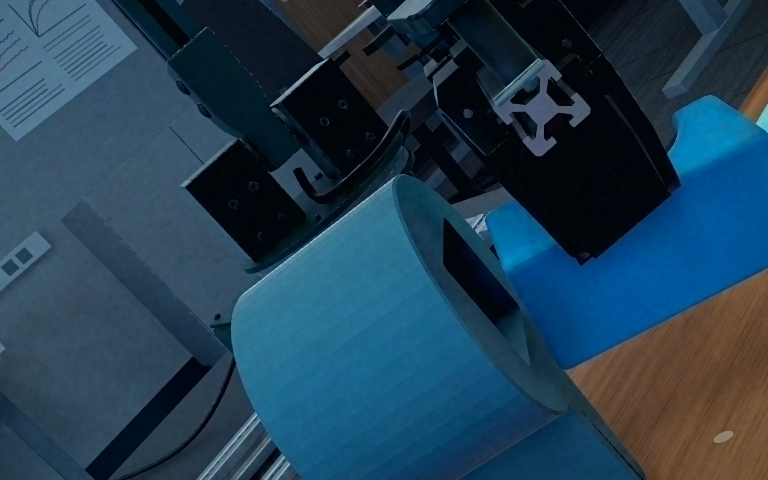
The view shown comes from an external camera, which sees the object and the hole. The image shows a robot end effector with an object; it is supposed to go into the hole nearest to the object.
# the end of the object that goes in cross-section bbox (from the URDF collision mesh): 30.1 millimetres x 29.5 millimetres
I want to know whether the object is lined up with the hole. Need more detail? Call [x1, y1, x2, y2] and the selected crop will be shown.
[328, 40, 768, 480]
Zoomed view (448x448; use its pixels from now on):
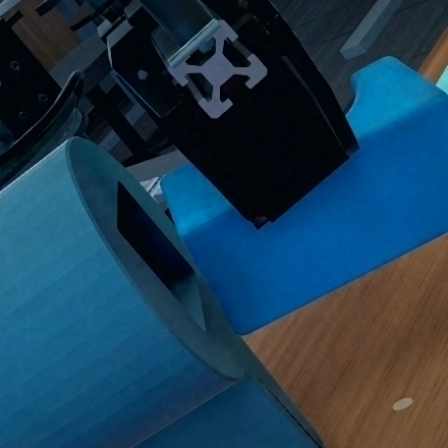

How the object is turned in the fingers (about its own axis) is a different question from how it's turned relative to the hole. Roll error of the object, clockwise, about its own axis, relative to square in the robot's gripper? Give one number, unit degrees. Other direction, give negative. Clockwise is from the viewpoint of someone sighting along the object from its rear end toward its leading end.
-7

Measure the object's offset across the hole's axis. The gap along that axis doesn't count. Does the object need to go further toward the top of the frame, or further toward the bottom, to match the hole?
Further toward the top

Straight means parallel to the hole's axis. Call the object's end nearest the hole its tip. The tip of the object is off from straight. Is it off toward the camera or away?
toward

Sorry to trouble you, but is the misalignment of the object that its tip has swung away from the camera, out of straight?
No

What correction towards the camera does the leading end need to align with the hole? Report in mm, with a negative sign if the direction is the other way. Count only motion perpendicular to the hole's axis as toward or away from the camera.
0

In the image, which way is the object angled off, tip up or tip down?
Tip up

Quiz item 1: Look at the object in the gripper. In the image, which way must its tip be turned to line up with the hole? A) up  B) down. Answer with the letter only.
B

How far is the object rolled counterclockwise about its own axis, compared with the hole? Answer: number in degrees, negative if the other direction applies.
8

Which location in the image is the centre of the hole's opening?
(159, 252)

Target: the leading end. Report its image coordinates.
(195, 256)

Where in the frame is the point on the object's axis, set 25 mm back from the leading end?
(298, 205)

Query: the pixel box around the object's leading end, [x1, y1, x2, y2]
[155, 177, 238, 341]

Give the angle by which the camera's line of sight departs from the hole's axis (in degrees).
77

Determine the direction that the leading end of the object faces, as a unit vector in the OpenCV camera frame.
[-0.87, 0.46, 0.17]
